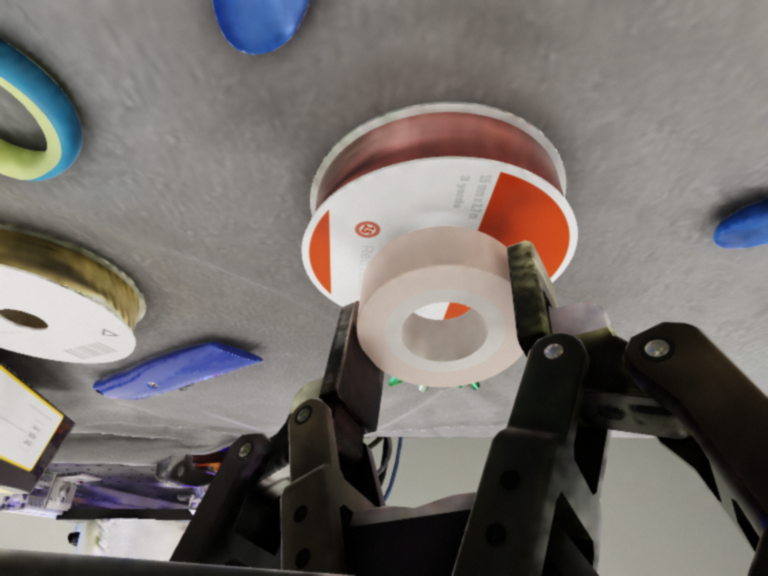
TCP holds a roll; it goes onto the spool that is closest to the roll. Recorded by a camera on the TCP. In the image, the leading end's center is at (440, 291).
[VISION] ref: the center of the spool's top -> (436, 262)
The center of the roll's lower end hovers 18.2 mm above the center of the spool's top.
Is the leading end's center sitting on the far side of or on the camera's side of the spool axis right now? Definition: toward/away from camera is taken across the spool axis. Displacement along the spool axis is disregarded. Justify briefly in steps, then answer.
Leading end at (440, 291), spool at (436, 262)
Gap along the axis ≈ 18.2 mm
Pushed straight on, it lands at (437, 248)
Its miss has a component of 14.4 px towards the camera
Scale that way ≈ 1.63 px/mm
Offset = 14.4 / 1.63 = 8.8 mm
Answer: Camera's side
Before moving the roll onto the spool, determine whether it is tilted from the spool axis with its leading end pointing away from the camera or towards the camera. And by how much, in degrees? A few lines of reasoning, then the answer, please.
If it were straight, the roll would be seen about 58° from end-on
It's seen about 42° from end-on
Its rear end leans 58 - 42 = 16° towards the camera, so its leading end points away from the camera
Answer: 16° away
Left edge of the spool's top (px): (306, 272)
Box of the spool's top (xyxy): [301, 159, 578, 324]
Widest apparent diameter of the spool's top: 277 px
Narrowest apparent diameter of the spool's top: 163 px
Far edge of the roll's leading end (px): (444, 345)
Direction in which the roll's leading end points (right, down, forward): [0.04, -0.66, 0.75]
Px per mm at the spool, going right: 2.7
